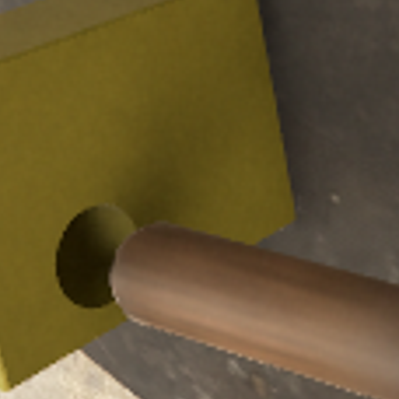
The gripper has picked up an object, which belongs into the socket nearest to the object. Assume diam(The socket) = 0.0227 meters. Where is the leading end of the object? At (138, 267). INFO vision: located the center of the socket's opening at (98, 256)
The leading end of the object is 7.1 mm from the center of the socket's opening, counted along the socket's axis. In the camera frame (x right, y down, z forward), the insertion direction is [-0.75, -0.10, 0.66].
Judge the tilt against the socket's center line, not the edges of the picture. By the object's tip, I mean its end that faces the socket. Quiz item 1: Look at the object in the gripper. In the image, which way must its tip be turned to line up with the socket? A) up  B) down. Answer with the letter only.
B

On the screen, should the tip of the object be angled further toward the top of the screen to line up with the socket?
No

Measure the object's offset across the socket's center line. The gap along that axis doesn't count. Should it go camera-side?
Yes.

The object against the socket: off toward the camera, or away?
away

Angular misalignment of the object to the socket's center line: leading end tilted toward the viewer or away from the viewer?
toward

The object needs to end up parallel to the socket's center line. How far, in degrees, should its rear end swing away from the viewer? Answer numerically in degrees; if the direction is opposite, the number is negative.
-5

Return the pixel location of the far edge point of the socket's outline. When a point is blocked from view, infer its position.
(137, 265)

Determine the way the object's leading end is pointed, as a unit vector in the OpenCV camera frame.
[-0.79, -0.16, 0.60]

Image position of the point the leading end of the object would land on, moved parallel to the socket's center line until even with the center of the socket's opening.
(117, 262)
